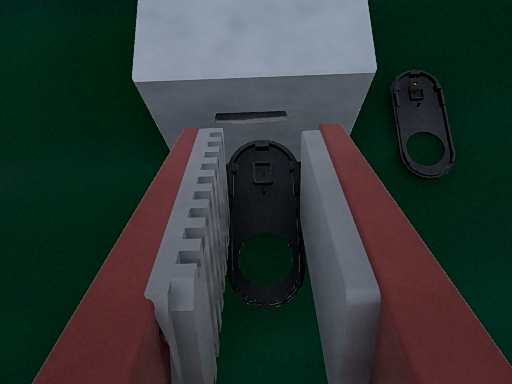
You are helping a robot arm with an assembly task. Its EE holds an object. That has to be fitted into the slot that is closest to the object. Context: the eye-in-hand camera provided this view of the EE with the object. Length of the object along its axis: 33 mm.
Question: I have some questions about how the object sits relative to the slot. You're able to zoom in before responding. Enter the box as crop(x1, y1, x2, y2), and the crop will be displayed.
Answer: crop(80, 50, 390, 360)
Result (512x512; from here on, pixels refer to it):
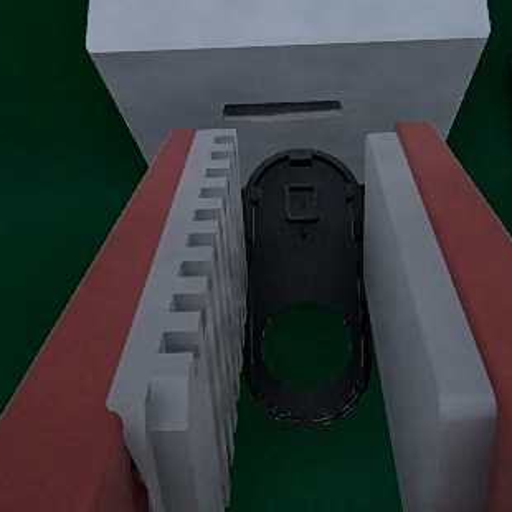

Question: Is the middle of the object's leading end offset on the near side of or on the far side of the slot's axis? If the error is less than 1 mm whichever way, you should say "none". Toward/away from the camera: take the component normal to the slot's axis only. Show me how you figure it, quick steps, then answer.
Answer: Leading end at x=300, y=148, slot at x=282, y=112
Gap along the axis ≈ 6.8 mm
Pushed straight in, it lands at x=298, y=98
Its miss has a component of 13.3 px to the near side
Scale that way ≈ 3.9 px/mm
Offset = 13.3 / 3.9 = 3.4 mm
Answer: Near side
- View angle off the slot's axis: 61°
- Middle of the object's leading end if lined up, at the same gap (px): x=284, y=160
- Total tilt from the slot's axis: 0°
